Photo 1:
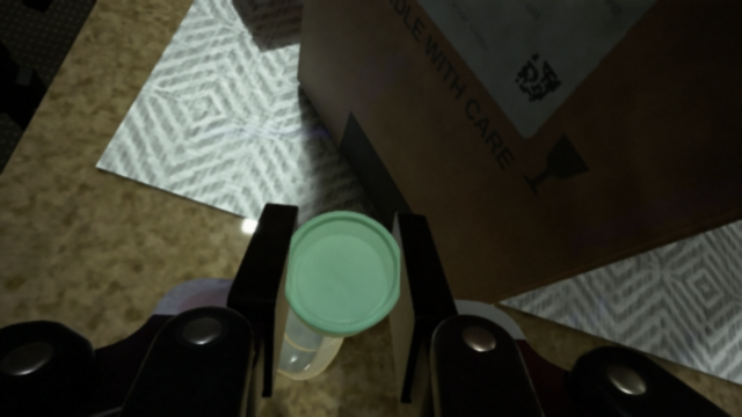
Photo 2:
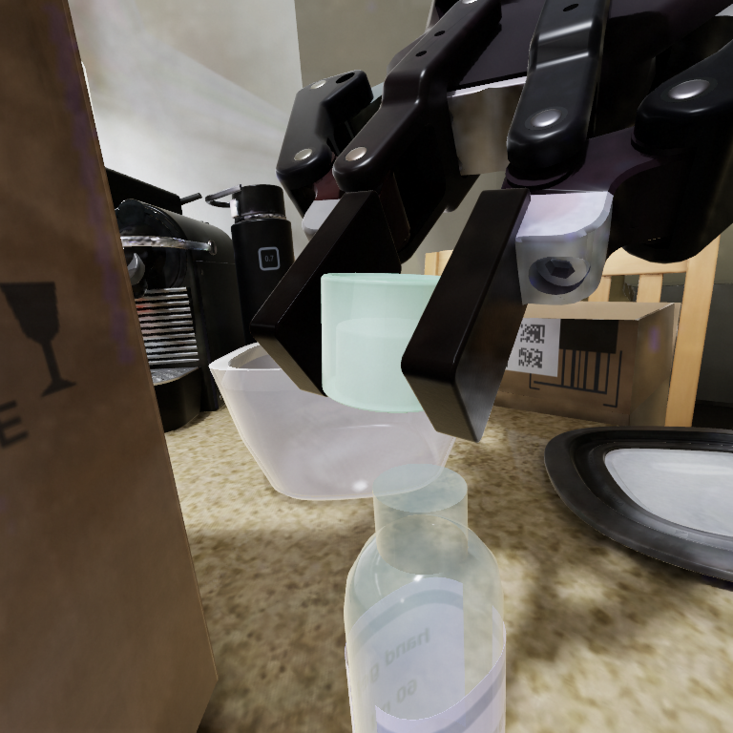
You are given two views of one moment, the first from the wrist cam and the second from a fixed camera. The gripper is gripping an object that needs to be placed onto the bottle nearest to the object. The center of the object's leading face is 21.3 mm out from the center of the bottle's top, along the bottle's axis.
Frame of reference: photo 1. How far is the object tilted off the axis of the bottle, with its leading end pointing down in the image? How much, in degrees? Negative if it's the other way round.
-0.6
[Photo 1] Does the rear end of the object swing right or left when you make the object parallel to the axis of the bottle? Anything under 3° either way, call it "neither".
Right
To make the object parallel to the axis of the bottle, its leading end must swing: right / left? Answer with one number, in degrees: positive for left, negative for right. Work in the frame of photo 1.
6.4
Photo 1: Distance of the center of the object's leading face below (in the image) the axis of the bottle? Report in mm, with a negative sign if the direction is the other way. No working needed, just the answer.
-4.7
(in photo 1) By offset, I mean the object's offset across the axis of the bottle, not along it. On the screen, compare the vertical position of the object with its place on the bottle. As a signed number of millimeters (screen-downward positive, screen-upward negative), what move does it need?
+4.7 mm
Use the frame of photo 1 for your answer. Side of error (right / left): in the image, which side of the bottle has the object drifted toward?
Right
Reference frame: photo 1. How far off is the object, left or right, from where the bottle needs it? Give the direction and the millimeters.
3.1 mm right
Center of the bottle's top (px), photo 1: (315, 314)
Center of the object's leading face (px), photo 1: (338, 285)
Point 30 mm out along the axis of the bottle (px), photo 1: (330, 299)
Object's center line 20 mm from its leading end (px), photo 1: (343, 269)
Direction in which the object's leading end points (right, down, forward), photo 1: [-0.12, 0.34, 0.93]
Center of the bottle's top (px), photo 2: (419, 485)
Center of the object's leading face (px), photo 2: (388, 389)
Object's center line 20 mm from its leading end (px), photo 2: (393, 279)
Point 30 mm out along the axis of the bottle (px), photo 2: (412, 339)
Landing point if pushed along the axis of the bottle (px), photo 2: (394, 492)
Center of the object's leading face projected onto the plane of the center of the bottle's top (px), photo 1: (326, 298)
